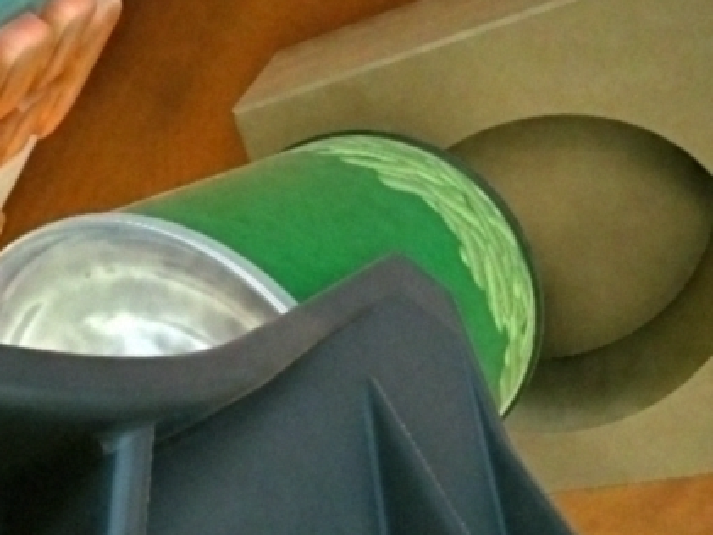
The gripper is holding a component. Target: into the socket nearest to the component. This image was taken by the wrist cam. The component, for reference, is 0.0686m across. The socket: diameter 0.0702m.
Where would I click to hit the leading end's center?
(361, 307)
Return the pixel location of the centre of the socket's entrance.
(541, 289)
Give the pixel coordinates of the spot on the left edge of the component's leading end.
(211, 284)
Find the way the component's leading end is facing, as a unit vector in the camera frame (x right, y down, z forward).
[0.54, -0.35, 0.77]
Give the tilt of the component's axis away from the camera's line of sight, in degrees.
27°
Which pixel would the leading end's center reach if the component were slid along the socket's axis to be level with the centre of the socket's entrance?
(370, 276)
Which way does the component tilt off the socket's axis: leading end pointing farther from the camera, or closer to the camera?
Farther
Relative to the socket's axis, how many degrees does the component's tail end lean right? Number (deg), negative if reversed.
-15
